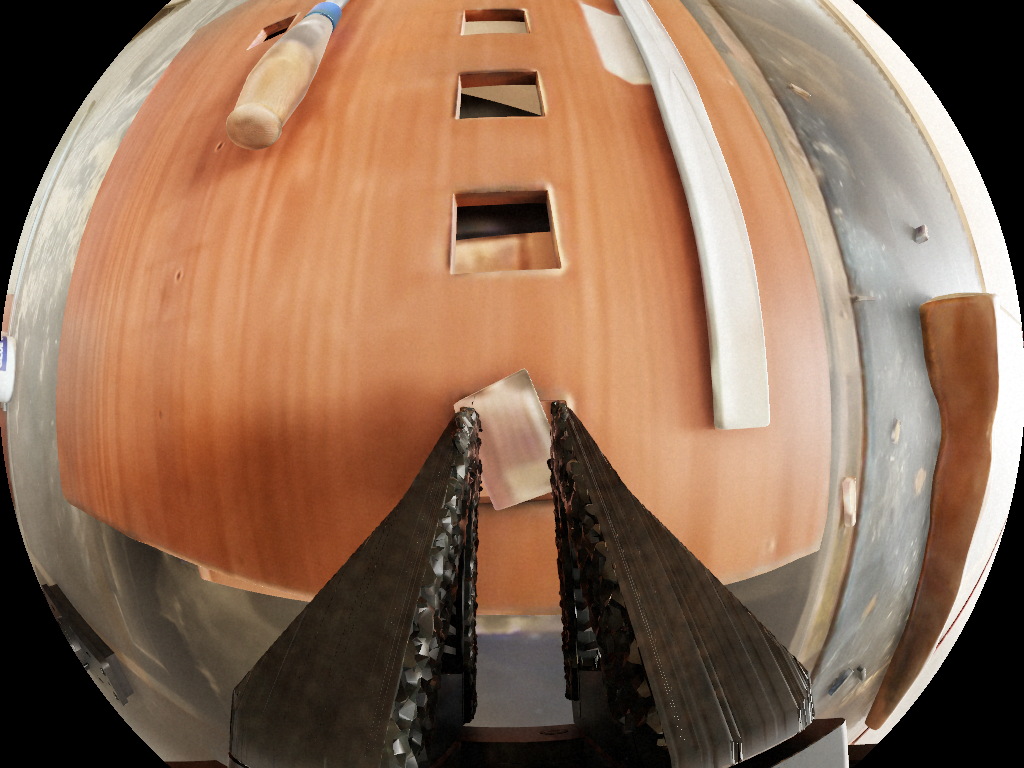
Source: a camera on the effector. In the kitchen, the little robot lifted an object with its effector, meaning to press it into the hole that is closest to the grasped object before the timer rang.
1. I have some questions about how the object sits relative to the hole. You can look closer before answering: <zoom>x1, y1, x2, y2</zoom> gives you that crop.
<zoom>430, 310, 640, 520</zoom>
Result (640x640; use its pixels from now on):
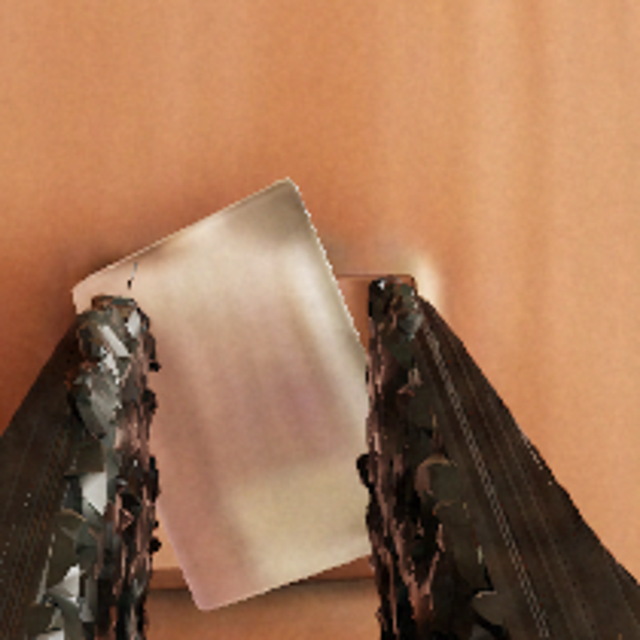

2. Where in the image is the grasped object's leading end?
[246, 393]

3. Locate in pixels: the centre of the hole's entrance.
[249, 433]

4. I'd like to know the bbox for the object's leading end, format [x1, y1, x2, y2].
[62, 175, 426, 593]

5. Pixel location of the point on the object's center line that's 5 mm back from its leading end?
[246, 406]

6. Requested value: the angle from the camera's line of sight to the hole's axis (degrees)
7°

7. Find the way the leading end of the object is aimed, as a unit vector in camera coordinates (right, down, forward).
[0.01, -0.06, 1.00]

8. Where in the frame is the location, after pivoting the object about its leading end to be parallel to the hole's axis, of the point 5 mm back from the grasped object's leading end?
[247, 399]

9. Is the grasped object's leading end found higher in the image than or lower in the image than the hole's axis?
Higher

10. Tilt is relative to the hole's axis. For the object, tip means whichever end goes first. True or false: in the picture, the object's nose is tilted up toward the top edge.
True
